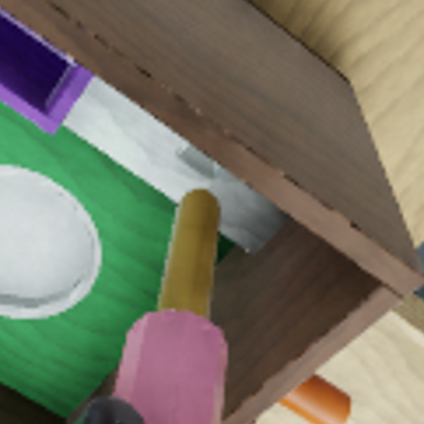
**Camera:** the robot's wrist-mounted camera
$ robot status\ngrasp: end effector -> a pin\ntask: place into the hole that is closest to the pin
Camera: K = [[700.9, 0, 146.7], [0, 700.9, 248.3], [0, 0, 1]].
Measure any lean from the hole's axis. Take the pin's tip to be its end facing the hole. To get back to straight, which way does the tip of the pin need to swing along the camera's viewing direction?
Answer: Away from the camera

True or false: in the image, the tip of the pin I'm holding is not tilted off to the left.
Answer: True

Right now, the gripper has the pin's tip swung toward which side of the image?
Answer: Right

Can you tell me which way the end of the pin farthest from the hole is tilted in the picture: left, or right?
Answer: Left

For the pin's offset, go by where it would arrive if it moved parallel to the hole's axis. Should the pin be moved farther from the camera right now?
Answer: Yes
